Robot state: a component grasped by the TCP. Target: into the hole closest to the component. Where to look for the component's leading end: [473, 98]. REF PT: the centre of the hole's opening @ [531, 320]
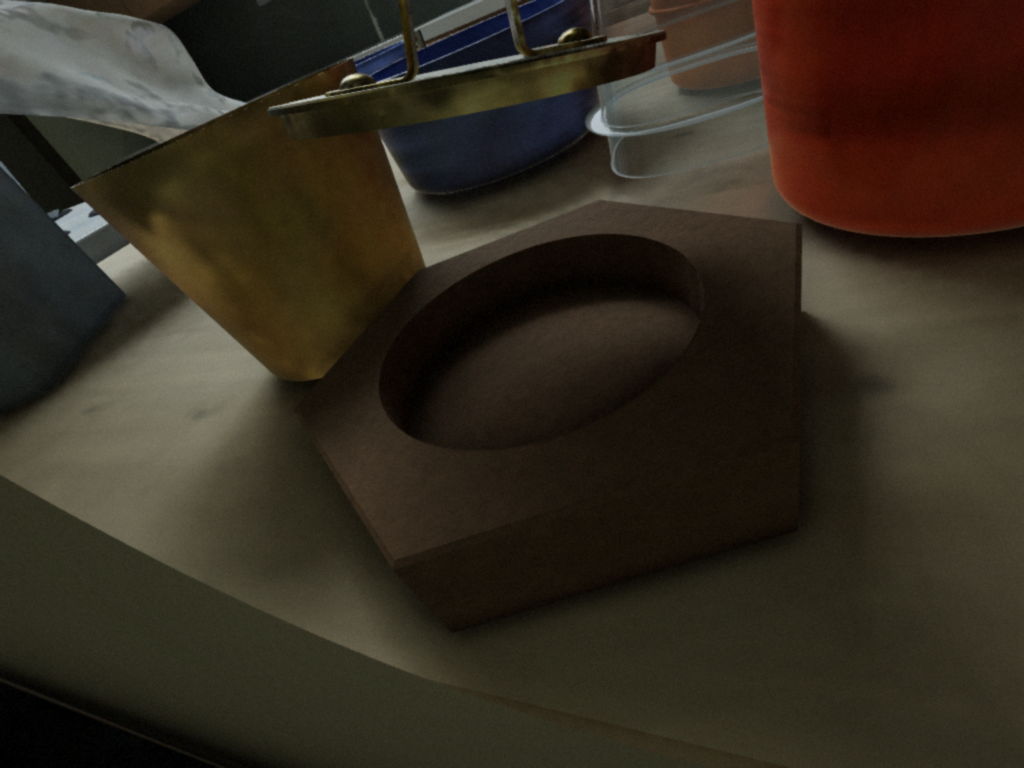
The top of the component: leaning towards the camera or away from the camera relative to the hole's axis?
Away
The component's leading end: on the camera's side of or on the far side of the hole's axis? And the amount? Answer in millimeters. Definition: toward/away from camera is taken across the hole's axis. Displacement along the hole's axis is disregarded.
11.7 mm to the far side
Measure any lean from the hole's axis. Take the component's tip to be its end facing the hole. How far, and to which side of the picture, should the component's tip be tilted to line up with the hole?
11° to the right
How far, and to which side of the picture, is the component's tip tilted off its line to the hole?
11° to the left
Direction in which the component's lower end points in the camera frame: [0.16, 0.83, 0.54]
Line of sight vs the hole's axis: 59 degrees
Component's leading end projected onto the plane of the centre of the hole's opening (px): [539, 284]
